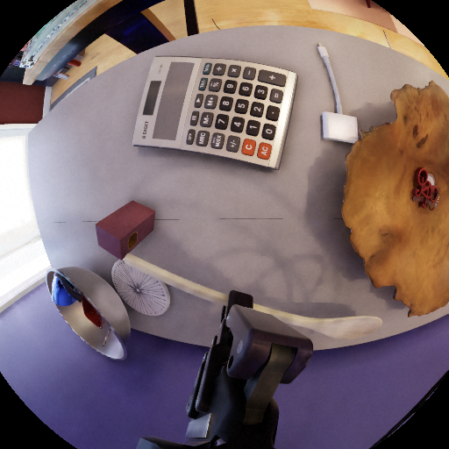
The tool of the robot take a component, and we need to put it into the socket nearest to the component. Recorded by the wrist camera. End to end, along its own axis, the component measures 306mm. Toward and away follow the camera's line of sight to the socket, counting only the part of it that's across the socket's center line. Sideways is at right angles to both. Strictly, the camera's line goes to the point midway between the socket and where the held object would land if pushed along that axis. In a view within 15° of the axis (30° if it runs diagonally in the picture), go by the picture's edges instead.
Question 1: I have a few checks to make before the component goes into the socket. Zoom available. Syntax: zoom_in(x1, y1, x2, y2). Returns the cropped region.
zoom_in(60, 190, 160, 290)
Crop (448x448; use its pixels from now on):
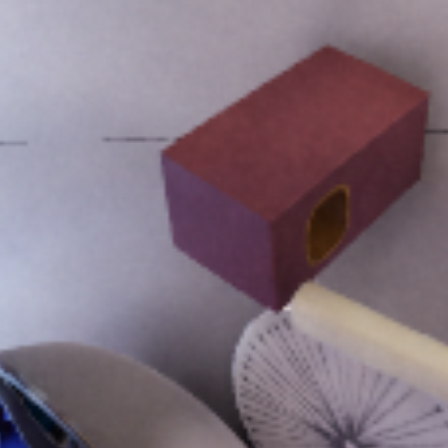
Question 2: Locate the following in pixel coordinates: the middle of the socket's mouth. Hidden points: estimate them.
(328, 225)
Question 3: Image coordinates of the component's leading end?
(300, 303)
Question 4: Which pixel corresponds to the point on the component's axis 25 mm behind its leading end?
(399, 349)
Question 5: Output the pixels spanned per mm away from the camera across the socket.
2.0
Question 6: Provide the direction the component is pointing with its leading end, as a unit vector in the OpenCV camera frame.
[-0.94, -0.33, 0.01]
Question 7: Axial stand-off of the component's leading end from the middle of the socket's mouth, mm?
6.6 mm
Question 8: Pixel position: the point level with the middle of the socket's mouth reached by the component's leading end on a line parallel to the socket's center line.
(277, 289)
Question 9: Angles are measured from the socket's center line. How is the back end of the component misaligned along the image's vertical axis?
Tilted up
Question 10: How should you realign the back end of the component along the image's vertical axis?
Tilt it down
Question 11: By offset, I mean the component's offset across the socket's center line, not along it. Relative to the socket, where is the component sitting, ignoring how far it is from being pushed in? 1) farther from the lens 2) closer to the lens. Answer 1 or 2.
2
